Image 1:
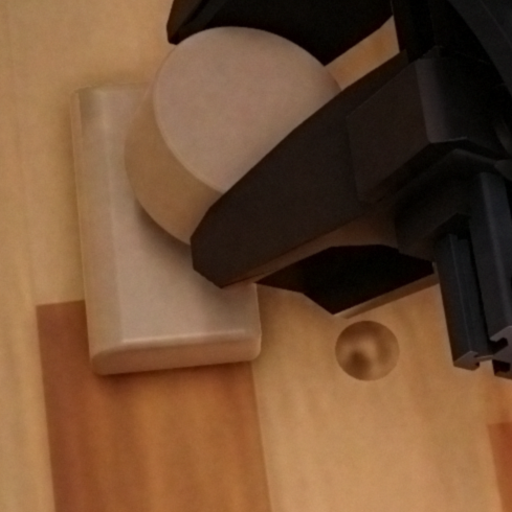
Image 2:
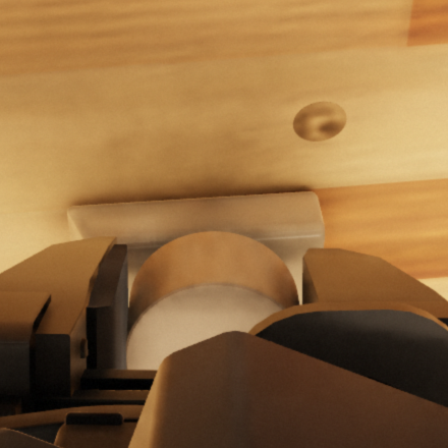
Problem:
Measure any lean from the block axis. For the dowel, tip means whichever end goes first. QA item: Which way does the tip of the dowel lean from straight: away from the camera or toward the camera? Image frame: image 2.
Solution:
The tip leans 18° away from the camera.

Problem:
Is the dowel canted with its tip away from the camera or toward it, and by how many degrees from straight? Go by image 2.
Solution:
Tip away from the camera, 18°

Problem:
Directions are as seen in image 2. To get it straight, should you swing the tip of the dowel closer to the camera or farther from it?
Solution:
closer

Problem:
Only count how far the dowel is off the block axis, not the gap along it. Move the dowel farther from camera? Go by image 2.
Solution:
Yes

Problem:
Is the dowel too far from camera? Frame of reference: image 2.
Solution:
No

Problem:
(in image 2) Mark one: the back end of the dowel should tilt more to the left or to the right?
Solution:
right

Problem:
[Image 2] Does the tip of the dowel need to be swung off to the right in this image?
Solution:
No.

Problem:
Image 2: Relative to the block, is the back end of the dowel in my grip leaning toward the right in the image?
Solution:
No
